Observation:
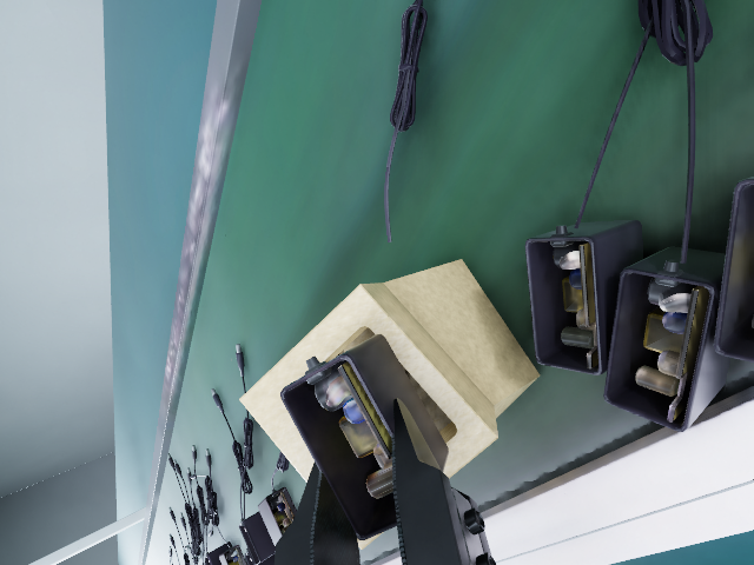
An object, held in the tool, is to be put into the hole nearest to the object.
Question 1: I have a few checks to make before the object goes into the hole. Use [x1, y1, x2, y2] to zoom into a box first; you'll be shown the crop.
[240, 250, 530, 540]
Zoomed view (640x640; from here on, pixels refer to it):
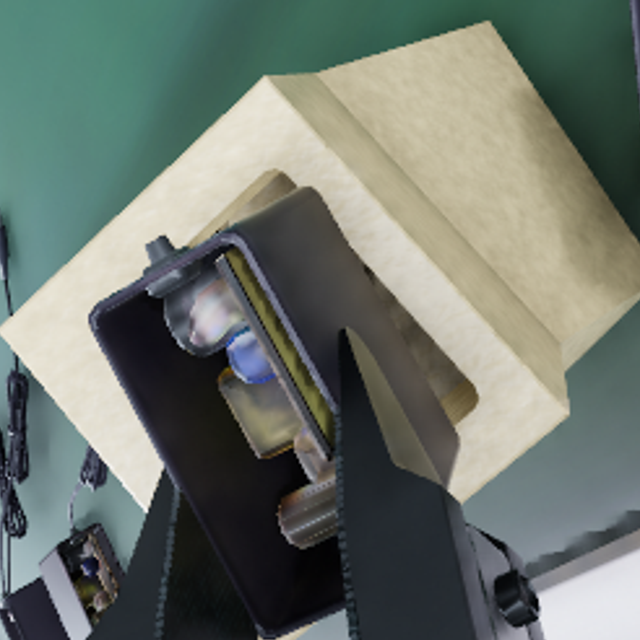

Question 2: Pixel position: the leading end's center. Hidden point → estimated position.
(323, 345)

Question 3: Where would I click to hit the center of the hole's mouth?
(316, 332)

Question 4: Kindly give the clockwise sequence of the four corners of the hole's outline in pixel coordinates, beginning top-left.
(158, 270), (275, 161), (486, 399), (359, 506)

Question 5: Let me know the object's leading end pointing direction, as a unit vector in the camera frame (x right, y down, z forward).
[0.27, -0.04, 0.96]

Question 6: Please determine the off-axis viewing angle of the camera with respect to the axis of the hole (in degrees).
19 deg

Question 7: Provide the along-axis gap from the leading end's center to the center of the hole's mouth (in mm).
1.3 mm

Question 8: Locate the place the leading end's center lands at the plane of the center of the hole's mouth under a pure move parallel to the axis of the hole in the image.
(325, 343)

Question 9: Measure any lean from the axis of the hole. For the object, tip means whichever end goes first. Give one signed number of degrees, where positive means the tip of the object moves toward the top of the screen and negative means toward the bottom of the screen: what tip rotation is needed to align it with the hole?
-2

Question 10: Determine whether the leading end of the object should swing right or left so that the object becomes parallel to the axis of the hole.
Left

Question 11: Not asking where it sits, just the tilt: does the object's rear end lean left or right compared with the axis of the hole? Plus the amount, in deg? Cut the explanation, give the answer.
Left, 3 deg

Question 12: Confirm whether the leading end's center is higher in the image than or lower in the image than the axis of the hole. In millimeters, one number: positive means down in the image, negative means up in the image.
1.8

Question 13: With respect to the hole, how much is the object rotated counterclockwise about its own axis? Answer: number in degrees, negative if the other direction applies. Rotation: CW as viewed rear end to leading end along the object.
-12
